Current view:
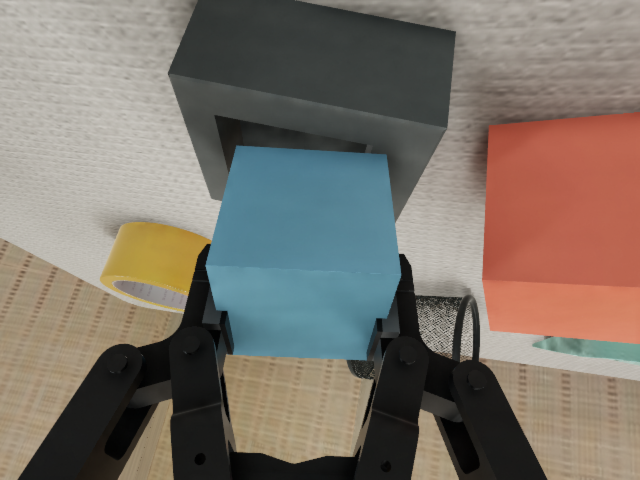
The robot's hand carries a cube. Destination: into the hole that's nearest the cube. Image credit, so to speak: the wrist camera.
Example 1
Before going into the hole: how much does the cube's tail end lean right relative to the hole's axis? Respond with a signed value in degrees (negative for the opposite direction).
6
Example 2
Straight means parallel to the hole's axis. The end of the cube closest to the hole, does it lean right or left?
It leans left.
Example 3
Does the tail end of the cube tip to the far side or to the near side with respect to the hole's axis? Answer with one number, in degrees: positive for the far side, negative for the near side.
-19
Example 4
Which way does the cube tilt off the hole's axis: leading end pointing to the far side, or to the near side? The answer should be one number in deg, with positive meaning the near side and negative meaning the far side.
-19
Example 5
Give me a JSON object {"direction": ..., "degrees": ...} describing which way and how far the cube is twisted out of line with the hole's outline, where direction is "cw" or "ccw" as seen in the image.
{"direction": "ccw", "degrees": 3}
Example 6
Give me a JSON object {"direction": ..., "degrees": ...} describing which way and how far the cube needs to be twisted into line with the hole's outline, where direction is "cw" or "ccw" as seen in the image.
{"direction": "cw", "degrees": 3}
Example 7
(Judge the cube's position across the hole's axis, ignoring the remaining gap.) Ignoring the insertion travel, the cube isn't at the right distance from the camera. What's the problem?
It's too close to the camera.
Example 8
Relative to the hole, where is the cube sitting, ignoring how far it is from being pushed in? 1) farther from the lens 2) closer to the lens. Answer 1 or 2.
2
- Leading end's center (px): (308, 203)
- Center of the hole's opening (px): (292, 172)
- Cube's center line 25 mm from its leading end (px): (305, 255)
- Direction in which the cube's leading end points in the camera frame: [0.02, -0.76, 0.65]
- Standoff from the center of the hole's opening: 12.2 mm
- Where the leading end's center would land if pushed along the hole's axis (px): (314, 176)
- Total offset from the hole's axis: 8.8 mm
